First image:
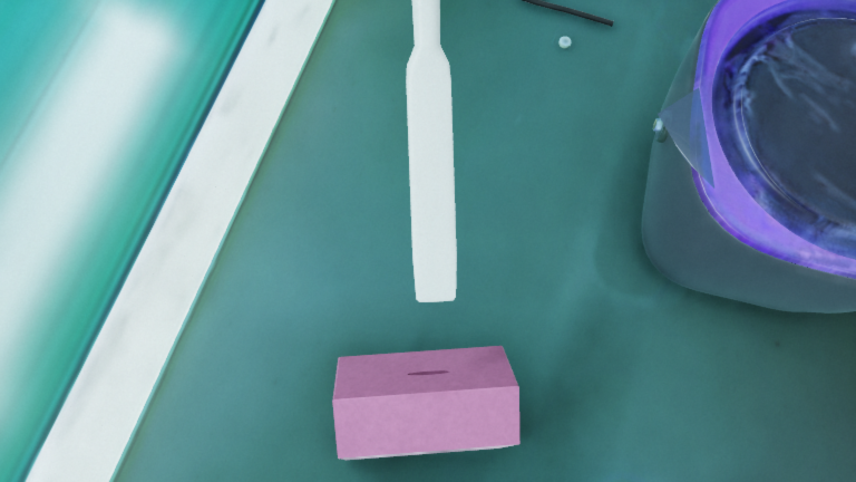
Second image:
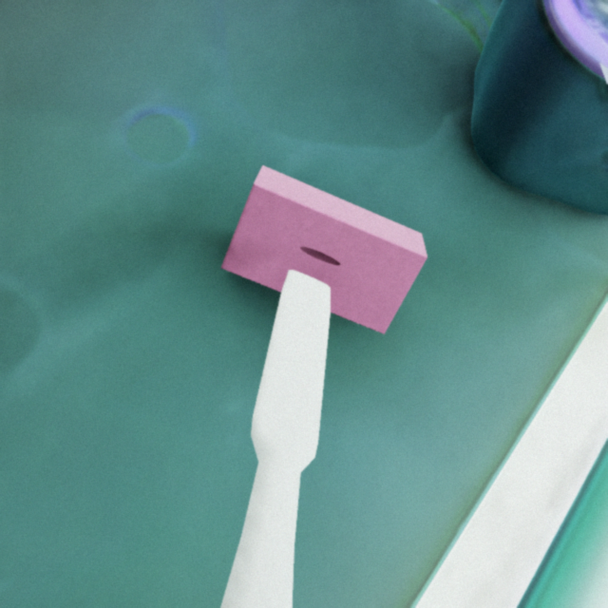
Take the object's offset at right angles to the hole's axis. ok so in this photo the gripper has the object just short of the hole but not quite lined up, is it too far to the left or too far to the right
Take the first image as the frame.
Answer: too far to the right
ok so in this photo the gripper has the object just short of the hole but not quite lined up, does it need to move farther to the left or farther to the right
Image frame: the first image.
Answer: farther to the left
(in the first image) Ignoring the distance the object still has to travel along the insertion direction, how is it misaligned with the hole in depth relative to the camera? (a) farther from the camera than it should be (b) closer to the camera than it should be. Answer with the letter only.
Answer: b
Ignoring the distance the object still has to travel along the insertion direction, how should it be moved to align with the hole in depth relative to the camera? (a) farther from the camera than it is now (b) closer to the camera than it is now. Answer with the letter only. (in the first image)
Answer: a
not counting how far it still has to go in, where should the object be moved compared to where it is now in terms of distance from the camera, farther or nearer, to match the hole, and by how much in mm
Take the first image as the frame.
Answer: farther, 5.0 mm
